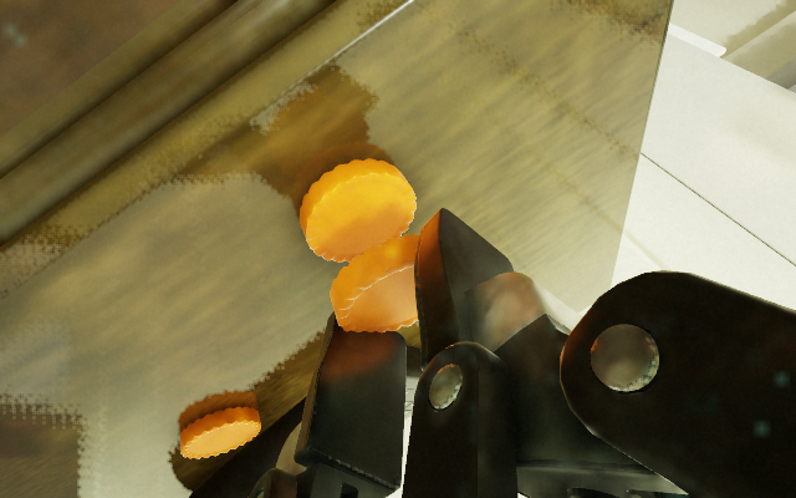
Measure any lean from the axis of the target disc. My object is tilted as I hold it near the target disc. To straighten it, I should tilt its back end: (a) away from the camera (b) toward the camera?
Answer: b

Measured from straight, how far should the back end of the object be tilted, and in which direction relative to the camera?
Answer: 4°, toward the camera

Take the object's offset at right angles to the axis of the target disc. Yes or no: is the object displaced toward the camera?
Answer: Yes

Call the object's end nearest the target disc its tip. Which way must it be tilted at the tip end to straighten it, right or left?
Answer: left

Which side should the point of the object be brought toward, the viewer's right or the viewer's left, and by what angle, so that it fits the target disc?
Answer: The viewer's left, 5°

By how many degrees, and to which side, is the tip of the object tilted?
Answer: 5° to the right
